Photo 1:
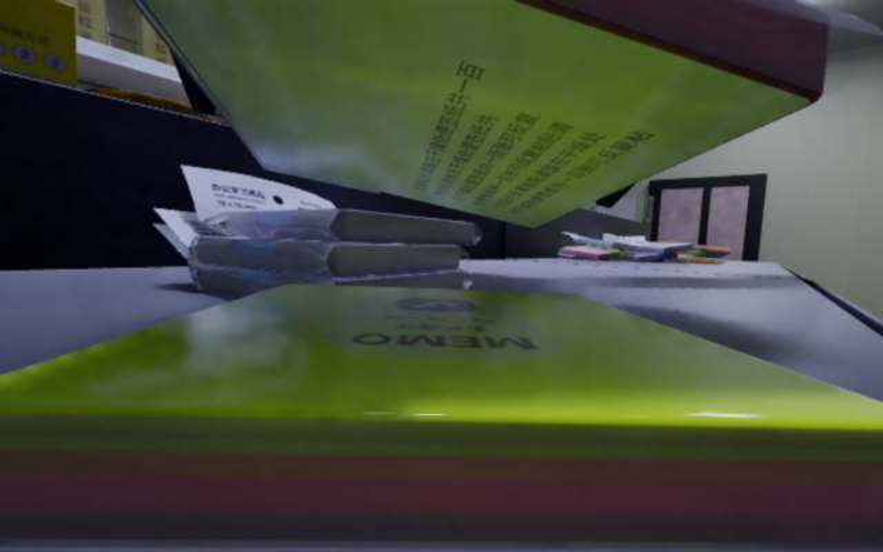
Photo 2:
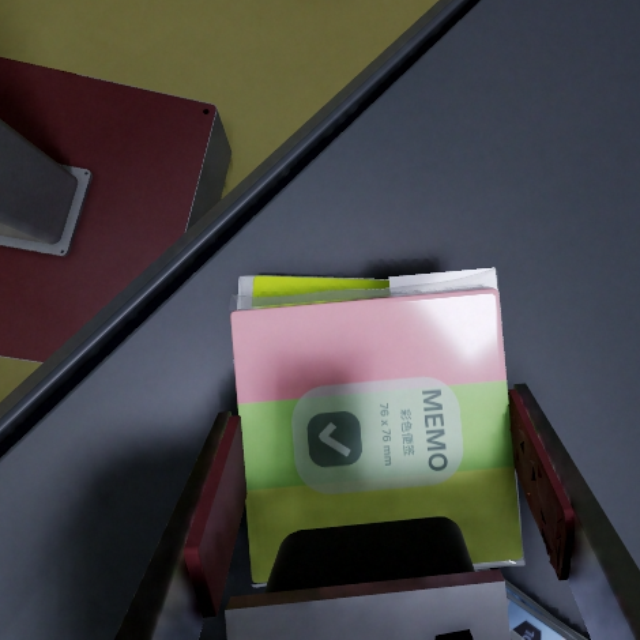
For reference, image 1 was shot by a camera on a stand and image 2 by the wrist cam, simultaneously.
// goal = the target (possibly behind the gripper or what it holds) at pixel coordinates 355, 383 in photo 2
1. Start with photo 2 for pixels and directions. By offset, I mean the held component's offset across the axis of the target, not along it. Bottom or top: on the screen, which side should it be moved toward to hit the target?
top
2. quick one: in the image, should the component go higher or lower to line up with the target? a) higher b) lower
a
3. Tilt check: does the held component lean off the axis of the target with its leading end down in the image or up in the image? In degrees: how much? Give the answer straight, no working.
10 degrees up
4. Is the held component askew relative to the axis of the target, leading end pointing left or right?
Right
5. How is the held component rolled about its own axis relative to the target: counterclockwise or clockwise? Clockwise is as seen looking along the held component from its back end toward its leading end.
Counterclockwise
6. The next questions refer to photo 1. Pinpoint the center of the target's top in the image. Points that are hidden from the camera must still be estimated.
(438, 315)
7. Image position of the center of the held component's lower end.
(421, 146)
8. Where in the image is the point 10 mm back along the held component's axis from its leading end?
(432, 97)
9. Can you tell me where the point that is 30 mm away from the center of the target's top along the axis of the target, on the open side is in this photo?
(446, 133)
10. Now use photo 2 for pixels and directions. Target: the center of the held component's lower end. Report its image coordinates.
(378, 425)
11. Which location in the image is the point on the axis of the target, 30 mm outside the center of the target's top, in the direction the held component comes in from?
(366, 390)
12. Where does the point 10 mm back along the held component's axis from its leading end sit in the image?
(378, 437)
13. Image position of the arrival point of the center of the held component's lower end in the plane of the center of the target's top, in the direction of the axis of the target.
(366, 413)
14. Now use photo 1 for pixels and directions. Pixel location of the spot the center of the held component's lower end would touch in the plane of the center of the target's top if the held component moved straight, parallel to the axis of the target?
(416, 305)
